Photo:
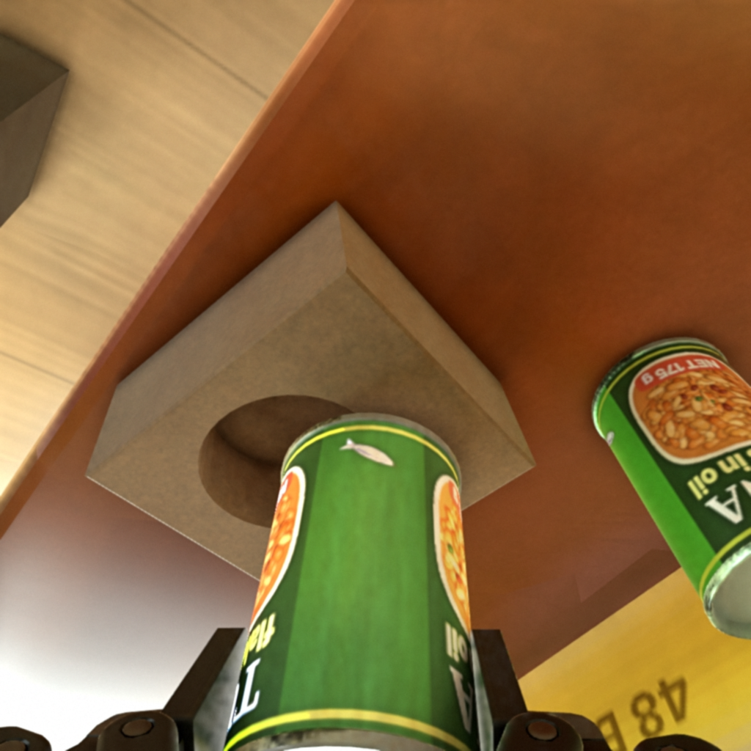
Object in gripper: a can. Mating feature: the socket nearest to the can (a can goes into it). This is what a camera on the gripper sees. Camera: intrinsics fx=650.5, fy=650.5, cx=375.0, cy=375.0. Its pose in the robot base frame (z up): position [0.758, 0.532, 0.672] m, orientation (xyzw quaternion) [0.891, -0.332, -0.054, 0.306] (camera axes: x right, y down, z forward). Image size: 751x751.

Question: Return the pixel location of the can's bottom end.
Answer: (371, 480)
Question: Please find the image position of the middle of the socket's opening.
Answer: (291, 467)
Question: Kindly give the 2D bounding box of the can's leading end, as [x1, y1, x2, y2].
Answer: [282, 411, 460, 539]
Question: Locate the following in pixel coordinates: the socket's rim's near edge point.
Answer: (282, 395)
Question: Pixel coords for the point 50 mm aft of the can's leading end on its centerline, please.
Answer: (361, 631)
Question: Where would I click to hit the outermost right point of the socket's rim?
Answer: (382, 459)
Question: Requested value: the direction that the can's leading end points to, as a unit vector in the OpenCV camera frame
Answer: [0.04, -0.59, 0.81]
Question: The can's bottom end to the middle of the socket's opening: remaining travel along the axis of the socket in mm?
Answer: 4.6 mm
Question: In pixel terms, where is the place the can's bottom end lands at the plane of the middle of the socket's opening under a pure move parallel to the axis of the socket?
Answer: (369, 469)
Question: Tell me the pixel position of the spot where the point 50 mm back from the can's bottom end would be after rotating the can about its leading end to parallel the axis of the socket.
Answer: (392, 630)
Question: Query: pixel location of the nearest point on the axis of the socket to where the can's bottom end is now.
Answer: (291, 478)
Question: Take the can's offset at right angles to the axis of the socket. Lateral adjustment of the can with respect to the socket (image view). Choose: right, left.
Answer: Left
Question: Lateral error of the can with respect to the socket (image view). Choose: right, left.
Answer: Right
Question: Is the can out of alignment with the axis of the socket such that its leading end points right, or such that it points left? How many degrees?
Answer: right, 9°
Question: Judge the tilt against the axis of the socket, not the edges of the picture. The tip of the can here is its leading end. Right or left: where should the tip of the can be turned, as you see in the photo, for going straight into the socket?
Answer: left
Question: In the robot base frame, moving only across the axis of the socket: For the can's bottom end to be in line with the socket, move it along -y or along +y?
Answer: +y
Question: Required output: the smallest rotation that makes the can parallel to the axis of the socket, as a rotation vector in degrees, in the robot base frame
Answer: [5, 7, 0]
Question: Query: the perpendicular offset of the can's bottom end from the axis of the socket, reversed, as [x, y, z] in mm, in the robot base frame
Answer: [-16.1, 17.3, 0.0]
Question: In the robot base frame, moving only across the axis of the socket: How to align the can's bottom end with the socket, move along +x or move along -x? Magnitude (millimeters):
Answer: -x, 16.1 mm
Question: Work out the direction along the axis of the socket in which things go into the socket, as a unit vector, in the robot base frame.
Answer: [0.00, 0.00, -1.00]
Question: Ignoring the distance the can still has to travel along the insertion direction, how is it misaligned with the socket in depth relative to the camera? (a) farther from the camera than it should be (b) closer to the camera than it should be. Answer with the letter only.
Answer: a
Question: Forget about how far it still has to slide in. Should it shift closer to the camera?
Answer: Yes
